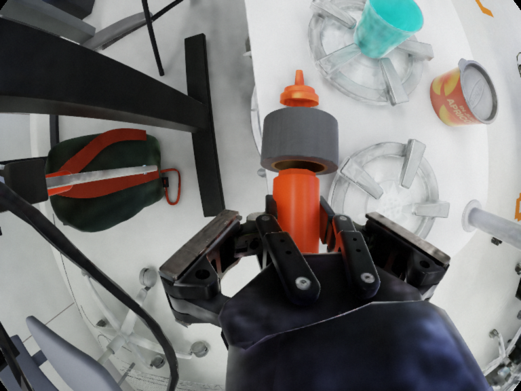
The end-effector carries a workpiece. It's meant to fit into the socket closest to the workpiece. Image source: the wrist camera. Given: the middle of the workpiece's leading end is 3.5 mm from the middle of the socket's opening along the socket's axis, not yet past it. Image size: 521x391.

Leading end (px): [296, 174]
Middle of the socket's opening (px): [299, 167]
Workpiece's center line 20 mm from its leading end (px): [295, 199]
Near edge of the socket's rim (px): [299, 160]
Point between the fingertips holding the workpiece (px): [293, 206]
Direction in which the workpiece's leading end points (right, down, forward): [0.06, -0.98, 0.18]
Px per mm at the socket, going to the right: 1.4
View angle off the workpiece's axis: 74°
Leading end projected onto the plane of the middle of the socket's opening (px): [296, 169]
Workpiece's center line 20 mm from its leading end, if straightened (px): [295, 200]
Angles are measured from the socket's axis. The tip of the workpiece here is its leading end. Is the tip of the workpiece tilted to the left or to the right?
The tip is tilted to the left.
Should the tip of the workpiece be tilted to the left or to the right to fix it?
The tip should be tilted to the right.
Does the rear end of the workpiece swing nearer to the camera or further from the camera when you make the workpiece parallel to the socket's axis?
Further
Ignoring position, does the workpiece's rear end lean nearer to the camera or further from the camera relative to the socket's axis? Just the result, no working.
Nearer
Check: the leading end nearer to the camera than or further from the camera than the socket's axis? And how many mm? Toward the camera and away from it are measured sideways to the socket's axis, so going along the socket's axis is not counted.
Can't tell exactly from this view: somewhere between 1.0 mm further and 14.0 mm further. I'd look again from closer, or from another side.
